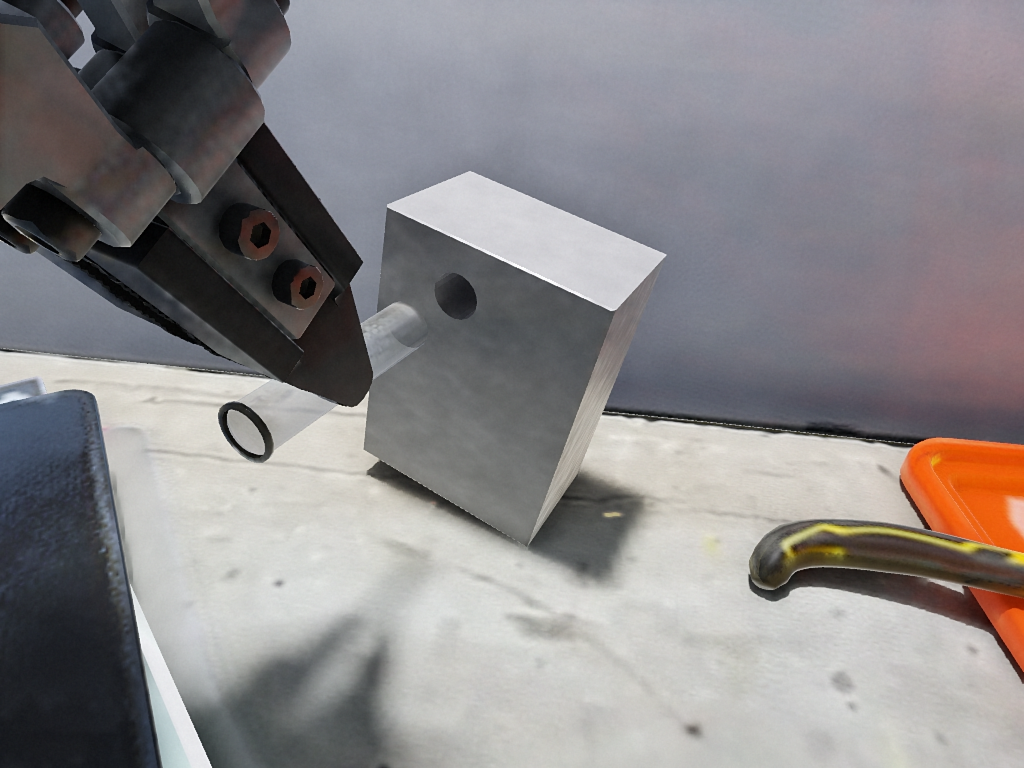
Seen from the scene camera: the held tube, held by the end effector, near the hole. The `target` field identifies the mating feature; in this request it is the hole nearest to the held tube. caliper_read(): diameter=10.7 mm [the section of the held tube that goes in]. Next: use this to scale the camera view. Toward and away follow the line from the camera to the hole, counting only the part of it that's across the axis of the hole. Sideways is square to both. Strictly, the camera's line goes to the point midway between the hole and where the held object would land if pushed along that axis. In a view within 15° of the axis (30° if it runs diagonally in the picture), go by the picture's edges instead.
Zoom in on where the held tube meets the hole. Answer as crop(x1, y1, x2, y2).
crop(270, 230, 520, 480)
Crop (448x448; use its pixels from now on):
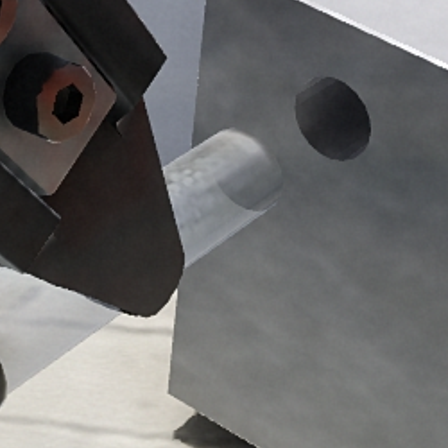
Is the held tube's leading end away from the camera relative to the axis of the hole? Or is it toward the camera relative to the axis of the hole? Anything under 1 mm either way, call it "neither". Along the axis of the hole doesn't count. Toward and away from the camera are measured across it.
away
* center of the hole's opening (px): (332,119)
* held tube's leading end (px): (245,170)
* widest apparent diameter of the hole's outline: 91 px
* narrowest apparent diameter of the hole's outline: 68 px
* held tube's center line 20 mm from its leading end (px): (132,245)
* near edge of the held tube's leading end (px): (272,152)
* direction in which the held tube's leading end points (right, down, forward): [0.47, -0.47, 0.75]
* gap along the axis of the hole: 15.1 mm
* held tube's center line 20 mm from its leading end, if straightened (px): (132,245)
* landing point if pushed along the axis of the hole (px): (315,124)
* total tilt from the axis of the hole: 0 degrees
